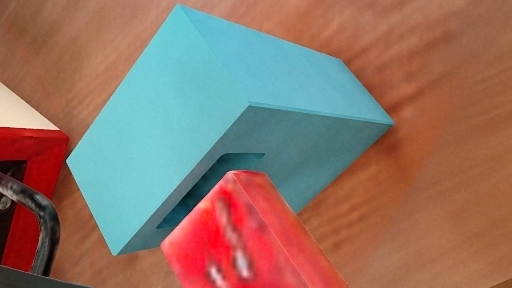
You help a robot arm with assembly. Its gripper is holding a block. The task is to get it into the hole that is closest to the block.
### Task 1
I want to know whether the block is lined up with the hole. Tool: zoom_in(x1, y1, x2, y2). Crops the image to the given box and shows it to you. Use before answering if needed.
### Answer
zoom_in(140, 88, 340, 288)
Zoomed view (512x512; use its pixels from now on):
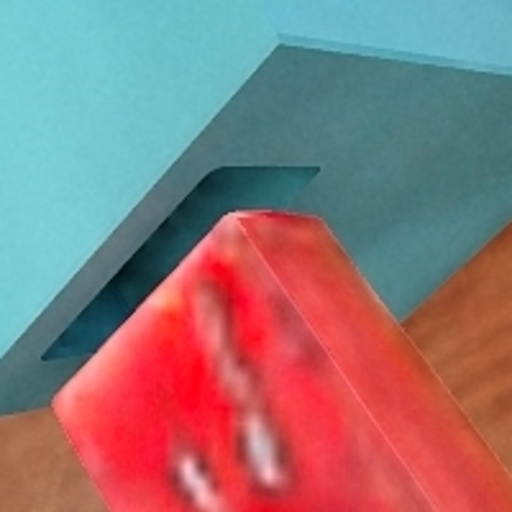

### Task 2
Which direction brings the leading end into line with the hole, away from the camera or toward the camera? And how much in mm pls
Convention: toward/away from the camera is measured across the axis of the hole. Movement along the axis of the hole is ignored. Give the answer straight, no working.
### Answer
0 mm

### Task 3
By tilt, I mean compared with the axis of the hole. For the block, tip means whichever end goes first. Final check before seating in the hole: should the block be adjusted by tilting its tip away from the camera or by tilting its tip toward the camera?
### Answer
It should be adjusted by tilting its tip 2° toward the camera.

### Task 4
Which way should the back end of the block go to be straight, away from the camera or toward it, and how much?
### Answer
Away from the camera, 2 degrees.

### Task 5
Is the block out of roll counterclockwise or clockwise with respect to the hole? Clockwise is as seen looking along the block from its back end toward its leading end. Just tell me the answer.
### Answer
Clockwise
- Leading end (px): (183, 304)
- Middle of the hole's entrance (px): (180, 263)
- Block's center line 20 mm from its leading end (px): (299, 482)
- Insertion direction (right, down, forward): [-0.53, -0.75, 0.40]
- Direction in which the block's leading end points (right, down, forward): [-0.54, -0.72, 0.43]
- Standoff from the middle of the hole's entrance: 4 mm
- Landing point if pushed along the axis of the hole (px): (164, 272)
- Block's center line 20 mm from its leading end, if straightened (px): (296, 486)
